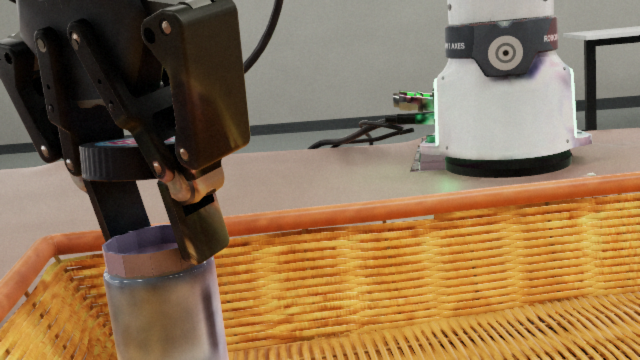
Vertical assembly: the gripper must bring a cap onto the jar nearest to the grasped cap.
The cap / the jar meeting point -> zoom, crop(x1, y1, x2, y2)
crop(50, 110, 270, 330)
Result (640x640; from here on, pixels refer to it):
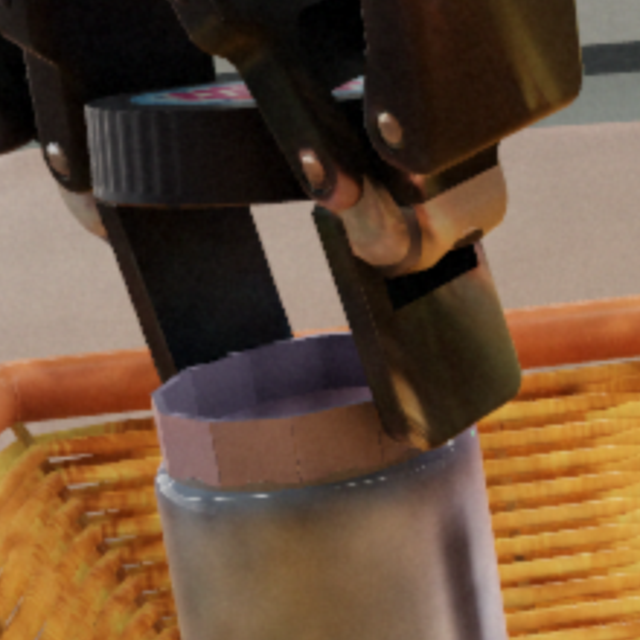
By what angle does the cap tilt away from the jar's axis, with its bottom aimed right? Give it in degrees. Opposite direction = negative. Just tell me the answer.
-4
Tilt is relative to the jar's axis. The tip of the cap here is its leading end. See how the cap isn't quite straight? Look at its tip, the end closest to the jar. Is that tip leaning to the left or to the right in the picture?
Left
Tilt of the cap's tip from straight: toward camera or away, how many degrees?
Toward, 3°
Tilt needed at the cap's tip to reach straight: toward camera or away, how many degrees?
Away, 3°
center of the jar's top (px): (305, 371)
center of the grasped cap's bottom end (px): (277, 181)
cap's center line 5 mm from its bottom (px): (274, 147)
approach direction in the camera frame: [0.10, 0.97, 0.21]
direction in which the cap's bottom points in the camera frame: [0.05, 0.99, 0.15]
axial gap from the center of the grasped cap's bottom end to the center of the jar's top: 29.6 mm
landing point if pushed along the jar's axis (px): (306, 370)
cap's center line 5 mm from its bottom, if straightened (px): (272, 148)
